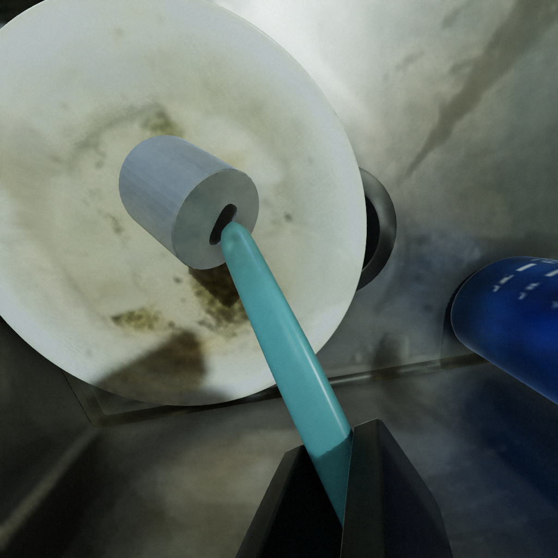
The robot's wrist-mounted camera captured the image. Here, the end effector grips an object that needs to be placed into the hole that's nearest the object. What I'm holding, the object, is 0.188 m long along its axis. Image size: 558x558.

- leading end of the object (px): (228, 226)
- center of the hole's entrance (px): (223, 225)
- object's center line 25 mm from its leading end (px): (250, 273)
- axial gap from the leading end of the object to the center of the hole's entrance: 2.4 mm
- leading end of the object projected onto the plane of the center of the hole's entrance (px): (224, 224)

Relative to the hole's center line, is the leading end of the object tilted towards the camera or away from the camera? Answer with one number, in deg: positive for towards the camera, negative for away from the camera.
-9

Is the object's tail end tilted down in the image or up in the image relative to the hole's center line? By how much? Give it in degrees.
23° down

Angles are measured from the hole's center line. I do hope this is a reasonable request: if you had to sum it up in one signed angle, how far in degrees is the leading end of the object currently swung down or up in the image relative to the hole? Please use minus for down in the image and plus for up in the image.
+23°
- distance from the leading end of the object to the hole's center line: 0.8 mm
